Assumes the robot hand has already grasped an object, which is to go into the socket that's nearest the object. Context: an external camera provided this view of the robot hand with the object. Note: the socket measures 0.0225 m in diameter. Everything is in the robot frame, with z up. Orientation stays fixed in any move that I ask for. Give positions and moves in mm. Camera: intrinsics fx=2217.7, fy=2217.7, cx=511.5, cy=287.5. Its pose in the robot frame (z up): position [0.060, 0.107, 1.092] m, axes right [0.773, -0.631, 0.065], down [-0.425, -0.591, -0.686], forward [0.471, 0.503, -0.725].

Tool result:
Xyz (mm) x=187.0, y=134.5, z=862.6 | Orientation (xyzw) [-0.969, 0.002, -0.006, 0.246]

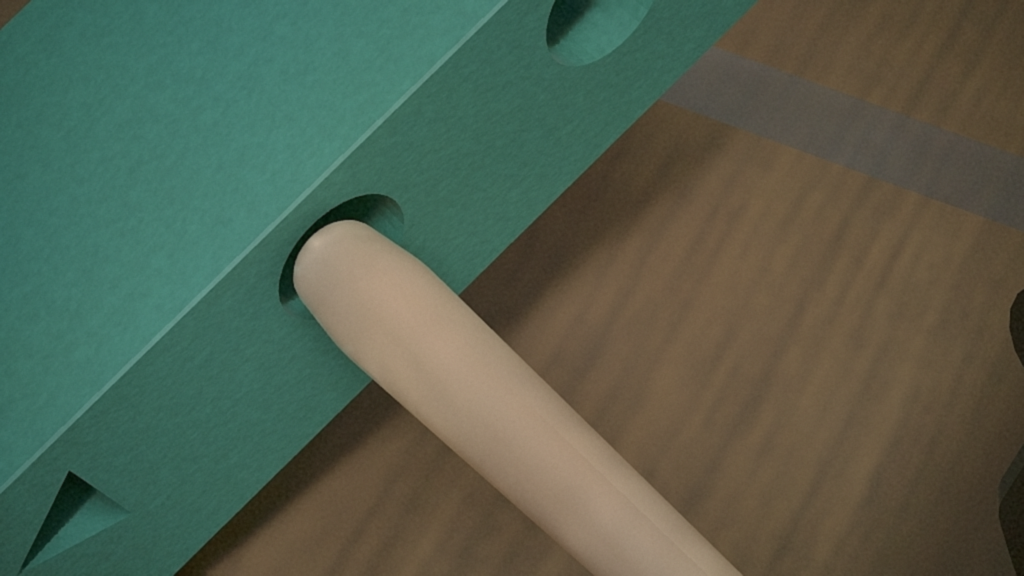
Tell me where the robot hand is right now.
x=187.0, y=134.5, z=862.6
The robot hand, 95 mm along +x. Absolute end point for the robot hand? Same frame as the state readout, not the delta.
x=282.0, y=134.5, z=862.6
